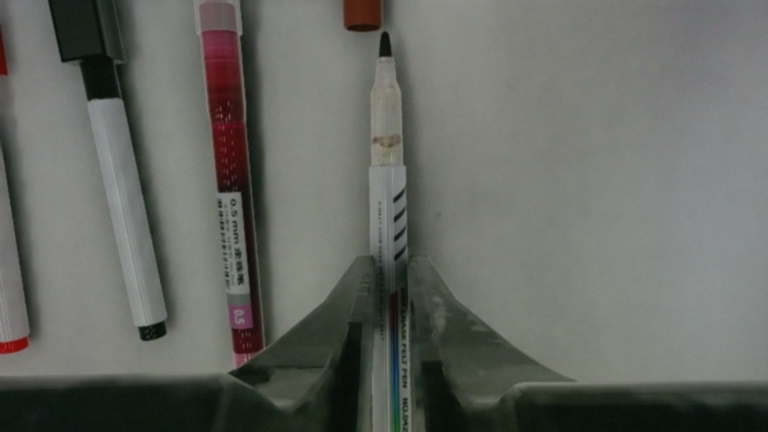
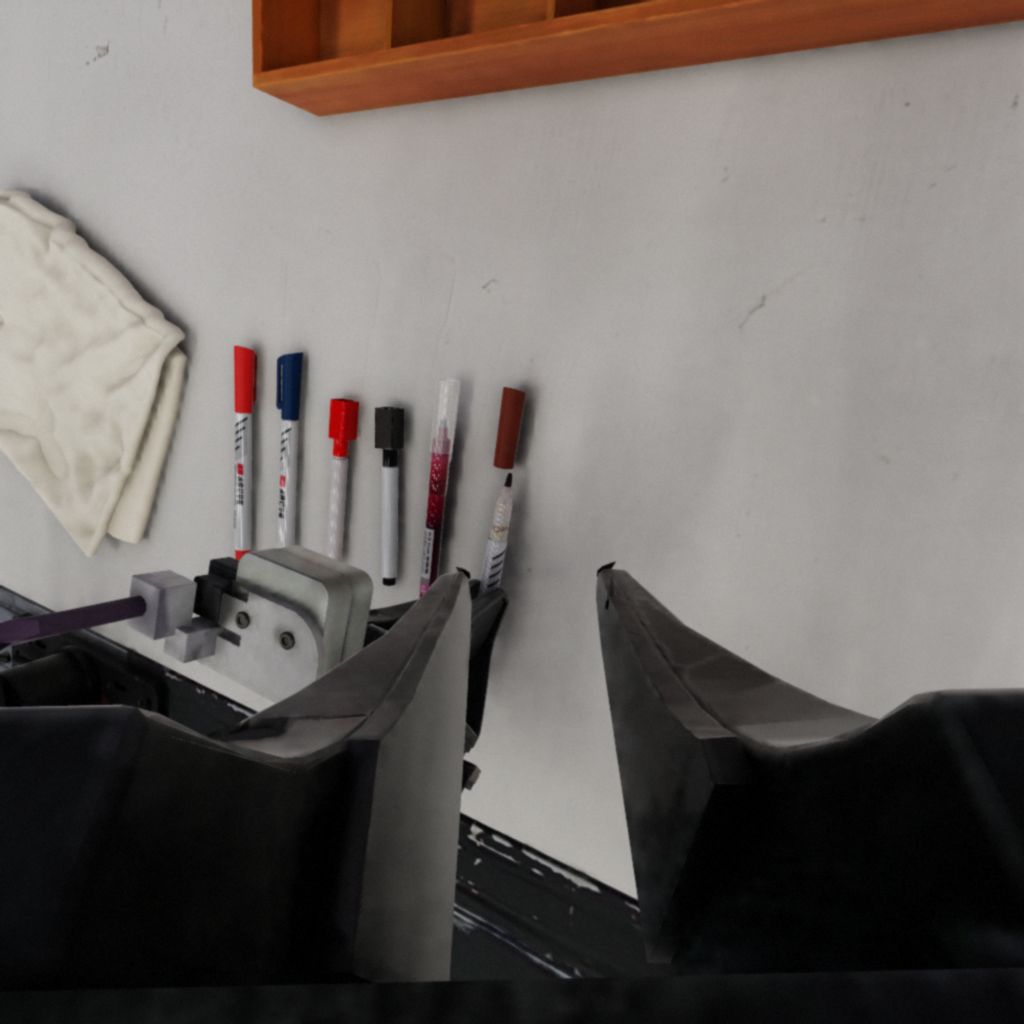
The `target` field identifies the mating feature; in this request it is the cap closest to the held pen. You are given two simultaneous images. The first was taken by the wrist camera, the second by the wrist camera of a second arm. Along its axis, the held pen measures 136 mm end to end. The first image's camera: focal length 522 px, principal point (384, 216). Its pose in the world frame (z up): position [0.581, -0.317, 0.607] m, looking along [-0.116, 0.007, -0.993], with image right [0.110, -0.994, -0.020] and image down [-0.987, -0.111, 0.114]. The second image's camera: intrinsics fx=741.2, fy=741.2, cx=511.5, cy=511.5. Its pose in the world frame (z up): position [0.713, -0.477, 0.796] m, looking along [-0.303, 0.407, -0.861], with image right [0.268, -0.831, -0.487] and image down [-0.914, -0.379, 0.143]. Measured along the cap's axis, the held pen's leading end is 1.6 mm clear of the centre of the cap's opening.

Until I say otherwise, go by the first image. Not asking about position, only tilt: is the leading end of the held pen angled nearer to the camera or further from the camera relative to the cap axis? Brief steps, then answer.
If it were straight, the held pen would be seen about 79° from end-on
It's seen about 75° from end-on
Its back end leans 79 - 75 = 4° nearer to the camera, so its leading end points further from the camera
=> further
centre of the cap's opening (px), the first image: (363, 28)
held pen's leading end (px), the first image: (385, 31)
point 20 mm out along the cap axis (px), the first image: (365, 101)
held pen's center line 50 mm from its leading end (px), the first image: (388, 214)
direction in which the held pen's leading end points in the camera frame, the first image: [-0.02, -1.00, -0.07]
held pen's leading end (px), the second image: (510, 473)
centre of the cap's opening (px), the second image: (503, 466)
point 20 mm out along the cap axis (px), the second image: (498, 503)
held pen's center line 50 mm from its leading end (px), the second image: (493, 563)
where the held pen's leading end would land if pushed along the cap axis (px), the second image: (510, 470)
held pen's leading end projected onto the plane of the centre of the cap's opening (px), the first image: (384, 25)
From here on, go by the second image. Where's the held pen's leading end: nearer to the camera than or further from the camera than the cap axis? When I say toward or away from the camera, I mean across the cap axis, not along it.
nearer
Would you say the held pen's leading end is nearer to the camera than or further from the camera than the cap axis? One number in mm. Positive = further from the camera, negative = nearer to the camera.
-5.2
